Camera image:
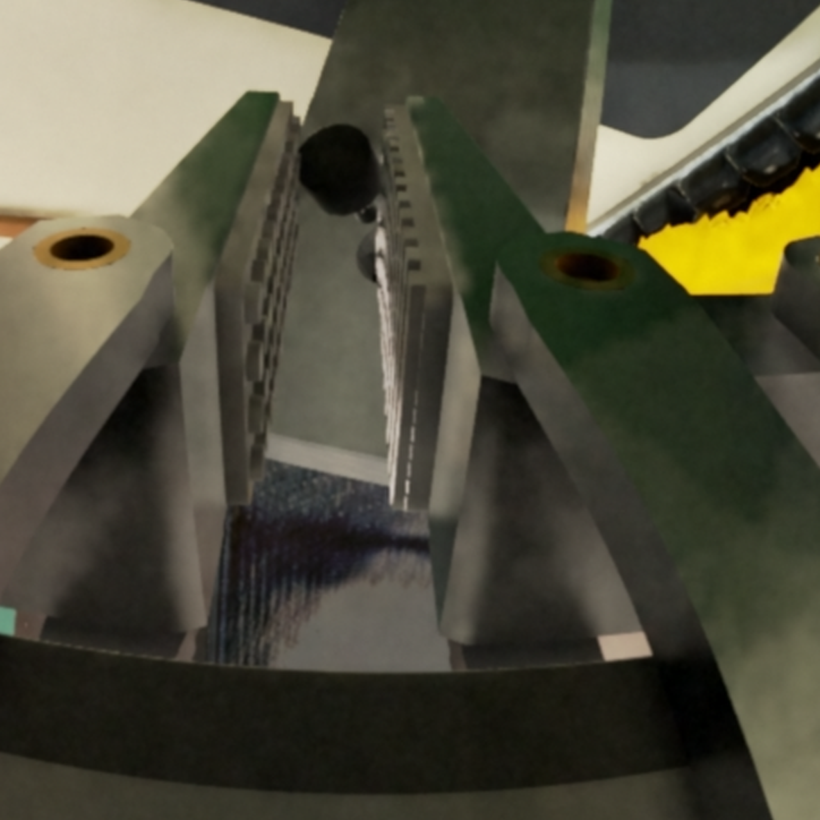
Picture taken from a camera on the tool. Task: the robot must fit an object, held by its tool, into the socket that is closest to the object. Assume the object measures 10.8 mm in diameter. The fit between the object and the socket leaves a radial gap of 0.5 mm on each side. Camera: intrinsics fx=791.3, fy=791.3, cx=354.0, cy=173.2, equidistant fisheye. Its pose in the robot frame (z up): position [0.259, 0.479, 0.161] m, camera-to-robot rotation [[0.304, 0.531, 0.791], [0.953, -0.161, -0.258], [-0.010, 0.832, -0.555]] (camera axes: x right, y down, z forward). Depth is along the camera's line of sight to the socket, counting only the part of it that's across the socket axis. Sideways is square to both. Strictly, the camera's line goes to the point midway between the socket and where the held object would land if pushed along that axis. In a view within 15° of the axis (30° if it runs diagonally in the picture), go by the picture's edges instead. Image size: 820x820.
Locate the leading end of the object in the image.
[368, 215]
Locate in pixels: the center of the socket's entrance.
[389, 252]
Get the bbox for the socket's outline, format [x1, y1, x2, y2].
[355, 222, 423, 284]
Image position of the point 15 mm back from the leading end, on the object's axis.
[333, 159]
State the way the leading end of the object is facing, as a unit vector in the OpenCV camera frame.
[0.32, 0.54, 0.78]
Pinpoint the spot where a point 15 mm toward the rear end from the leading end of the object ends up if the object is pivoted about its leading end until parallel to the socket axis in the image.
[335, 160]
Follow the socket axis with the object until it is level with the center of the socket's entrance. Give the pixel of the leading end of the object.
[402, 273]
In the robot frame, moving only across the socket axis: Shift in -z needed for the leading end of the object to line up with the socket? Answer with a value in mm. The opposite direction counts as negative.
4.2
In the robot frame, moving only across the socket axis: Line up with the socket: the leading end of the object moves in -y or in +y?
-y
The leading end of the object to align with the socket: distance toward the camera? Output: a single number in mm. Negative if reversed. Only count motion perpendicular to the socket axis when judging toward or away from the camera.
-4.8
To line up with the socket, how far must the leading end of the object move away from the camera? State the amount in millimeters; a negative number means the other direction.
4.8
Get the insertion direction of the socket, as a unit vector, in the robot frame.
[1.00, 0.00, 0.00]
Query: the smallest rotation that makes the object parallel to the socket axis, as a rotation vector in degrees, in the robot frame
[0, 1, -1]
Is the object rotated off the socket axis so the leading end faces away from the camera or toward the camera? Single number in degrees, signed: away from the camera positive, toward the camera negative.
-1
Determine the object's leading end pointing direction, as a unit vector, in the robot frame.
[1.00, 0.02, 0.01]
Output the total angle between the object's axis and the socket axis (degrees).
1°
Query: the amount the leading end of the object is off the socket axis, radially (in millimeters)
4.8 mm
